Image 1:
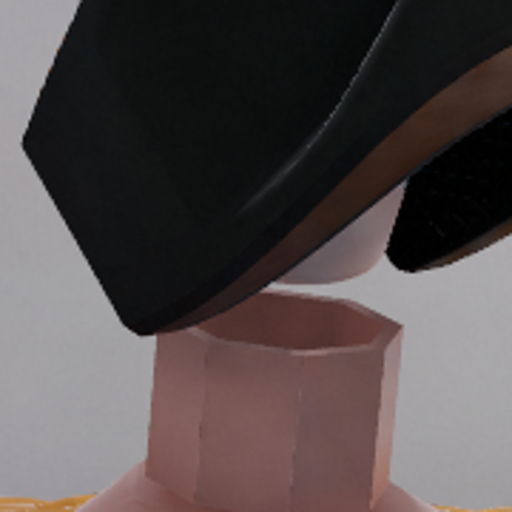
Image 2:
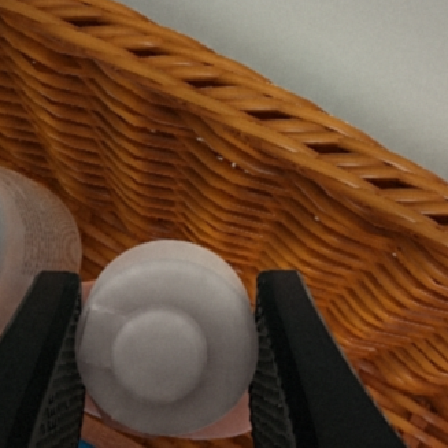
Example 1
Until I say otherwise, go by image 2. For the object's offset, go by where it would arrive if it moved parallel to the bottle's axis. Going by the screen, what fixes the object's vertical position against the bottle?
Bring it lower

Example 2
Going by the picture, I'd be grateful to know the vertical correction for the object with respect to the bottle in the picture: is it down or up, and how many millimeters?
Down, 9.5 mm

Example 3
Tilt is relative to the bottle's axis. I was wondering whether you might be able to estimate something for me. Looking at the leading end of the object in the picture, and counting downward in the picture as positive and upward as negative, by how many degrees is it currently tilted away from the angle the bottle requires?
-14.5°

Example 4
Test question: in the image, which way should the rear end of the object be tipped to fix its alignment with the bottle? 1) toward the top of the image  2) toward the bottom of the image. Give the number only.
1

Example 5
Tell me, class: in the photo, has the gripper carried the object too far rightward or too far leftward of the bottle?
It has carried it too far rightward.

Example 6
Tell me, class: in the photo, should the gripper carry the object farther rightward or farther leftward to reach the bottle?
It should carry it farther leftward.

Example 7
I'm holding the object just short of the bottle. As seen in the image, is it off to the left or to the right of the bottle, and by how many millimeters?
To the right, 3.9 mm
